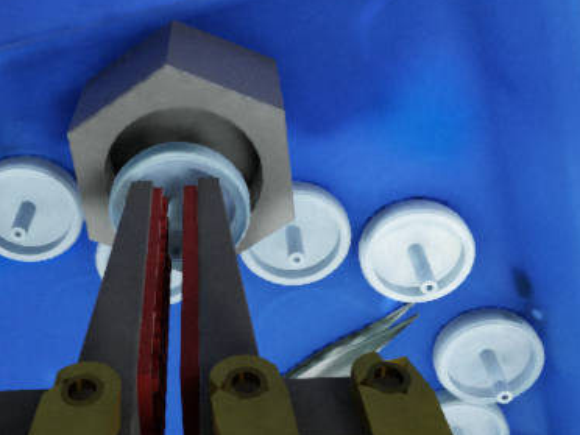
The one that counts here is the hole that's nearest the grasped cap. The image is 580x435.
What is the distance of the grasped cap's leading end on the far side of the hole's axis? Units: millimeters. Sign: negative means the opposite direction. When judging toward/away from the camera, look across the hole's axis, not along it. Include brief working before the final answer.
Leading end at (180, 198), hole at (183, 178)
Gap along the axis ≈ 3.9 mm
Pushed straight in, it lands at (181, 188)
Its miss has a component of 10.5 px away from the camera
Scale that way ≈ 3.67 px/mm
Offset = 10.5 / 3.67 = 2.9 mm
So: +2.9
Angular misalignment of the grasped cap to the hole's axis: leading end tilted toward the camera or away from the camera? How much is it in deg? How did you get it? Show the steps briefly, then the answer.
If it were straight, the grasped cap would be seen about 33° from end-on
It's seen about 35° from end-on
Its rear end leans 35 - 33 = 2° away from the camera, so its leading end points toward the camera
So: Toward, 2 degrees
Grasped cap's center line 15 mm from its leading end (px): (177, 239)
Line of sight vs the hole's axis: 31 degrees
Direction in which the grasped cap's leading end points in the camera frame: [0.03, -0.40, 0.92]
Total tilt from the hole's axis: 3 degrees
